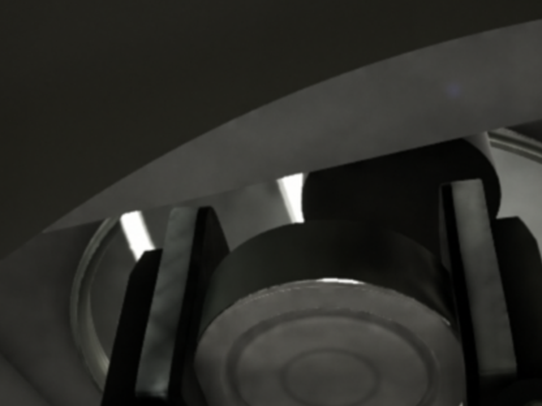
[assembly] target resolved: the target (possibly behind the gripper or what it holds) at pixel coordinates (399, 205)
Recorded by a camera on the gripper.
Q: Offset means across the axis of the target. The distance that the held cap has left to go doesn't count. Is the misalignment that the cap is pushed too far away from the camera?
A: No

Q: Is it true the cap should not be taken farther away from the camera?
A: No

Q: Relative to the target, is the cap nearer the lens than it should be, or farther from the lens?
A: Nearer

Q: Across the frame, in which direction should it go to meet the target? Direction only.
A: right

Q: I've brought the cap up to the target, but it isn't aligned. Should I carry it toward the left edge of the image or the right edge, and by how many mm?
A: The right edge, 13.0 mm

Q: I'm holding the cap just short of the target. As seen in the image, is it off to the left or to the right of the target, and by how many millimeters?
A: To the left, 13.0 mm

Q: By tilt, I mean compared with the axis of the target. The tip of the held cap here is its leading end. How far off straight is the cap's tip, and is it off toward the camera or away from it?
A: 2°, away from the camera
